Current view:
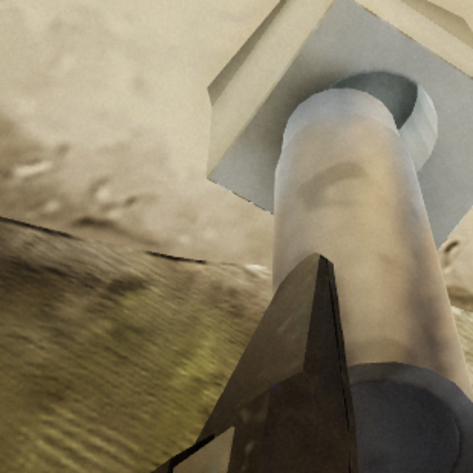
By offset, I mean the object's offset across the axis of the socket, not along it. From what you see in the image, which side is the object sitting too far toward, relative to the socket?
The left

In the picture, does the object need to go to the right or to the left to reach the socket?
It needs to go to the right.

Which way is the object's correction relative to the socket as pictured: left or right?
Right

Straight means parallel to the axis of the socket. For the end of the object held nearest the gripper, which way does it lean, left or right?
left

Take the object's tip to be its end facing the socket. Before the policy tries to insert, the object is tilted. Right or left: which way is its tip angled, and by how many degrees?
Right, 4 degrees

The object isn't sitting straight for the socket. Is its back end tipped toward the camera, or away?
Away

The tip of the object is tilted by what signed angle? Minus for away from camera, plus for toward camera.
+2°
